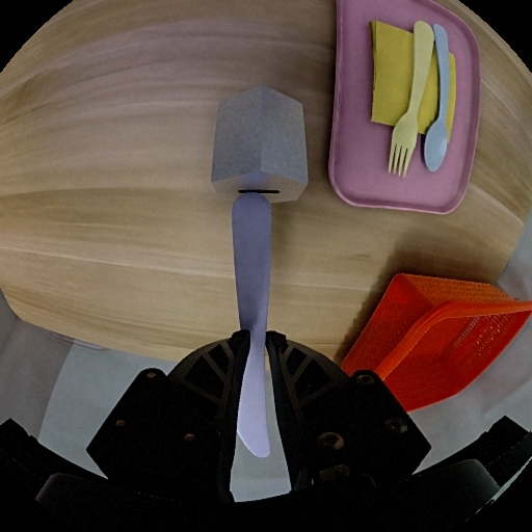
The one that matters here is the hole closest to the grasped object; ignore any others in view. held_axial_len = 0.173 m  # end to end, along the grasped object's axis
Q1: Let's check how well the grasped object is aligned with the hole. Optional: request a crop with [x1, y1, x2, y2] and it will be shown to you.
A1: [150, 160, 340, 350]
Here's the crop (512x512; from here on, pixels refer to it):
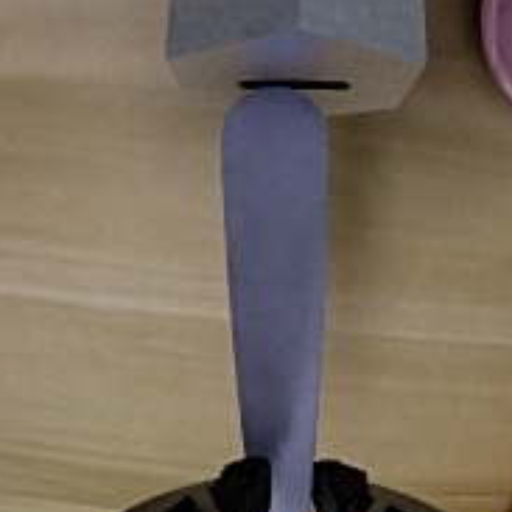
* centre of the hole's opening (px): (294, 84)
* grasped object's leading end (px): (276, 87)
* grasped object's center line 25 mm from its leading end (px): (273, 219)
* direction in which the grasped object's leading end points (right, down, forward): [0.01, -1.00, -0.06]
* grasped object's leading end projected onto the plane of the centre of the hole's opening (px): (276, 78)

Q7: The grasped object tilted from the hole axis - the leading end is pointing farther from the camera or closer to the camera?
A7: closer

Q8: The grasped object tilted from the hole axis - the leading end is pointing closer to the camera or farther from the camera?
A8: closer

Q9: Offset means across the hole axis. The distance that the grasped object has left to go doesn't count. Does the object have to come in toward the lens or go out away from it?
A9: out

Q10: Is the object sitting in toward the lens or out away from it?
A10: in
